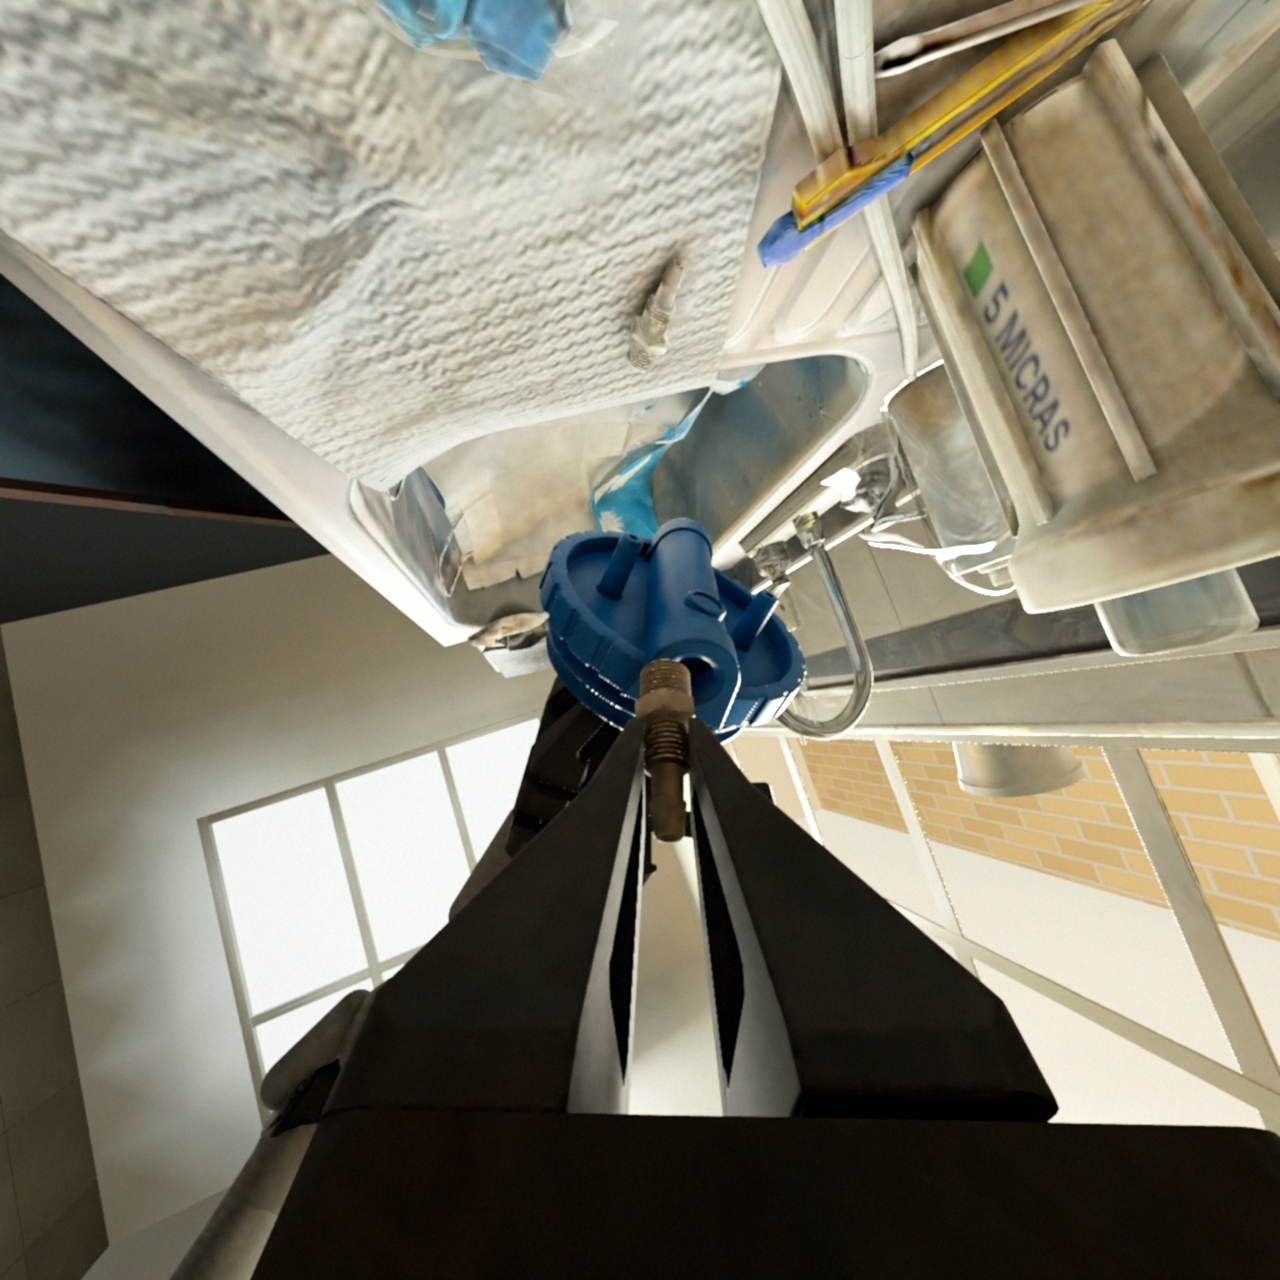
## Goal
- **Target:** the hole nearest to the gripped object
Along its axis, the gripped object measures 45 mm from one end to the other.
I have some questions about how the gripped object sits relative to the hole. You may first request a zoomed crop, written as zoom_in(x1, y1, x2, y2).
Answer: zoom_in(550, 580, 880, 910)
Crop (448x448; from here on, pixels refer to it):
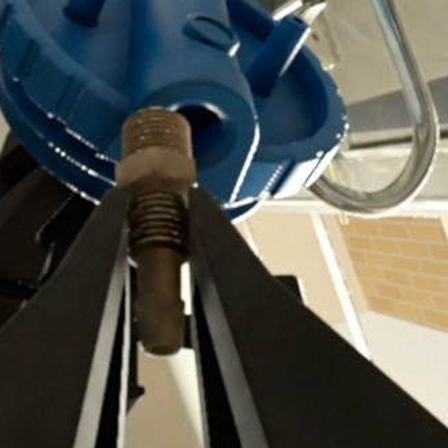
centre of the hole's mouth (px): (192,136)
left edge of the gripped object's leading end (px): (122,129)
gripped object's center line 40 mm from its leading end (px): (161,321)
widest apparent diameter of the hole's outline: 80 px
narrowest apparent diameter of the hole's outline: 63 px
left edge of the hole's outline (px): (153,137)
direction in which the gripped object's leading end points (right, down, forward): [0.02, -0.70, 0.71]
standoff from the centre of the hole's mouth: 8 mm
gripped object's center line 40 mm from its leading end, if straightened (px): (156,288)
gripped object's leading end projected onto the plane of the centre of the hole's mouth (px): (155,105)

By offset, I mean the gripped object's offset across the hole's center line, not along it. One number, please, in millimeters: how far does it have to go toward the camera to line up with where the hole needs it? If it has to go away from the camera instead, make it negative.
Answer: -8 mm

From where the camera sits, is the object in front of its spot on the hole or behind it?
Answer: in front

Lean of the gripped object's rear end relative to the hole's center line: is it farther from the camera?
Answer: yes

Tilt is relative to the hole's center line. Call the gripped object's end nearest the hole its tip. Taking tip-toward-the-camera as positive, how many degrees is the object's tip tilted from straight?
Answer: 13 degrees
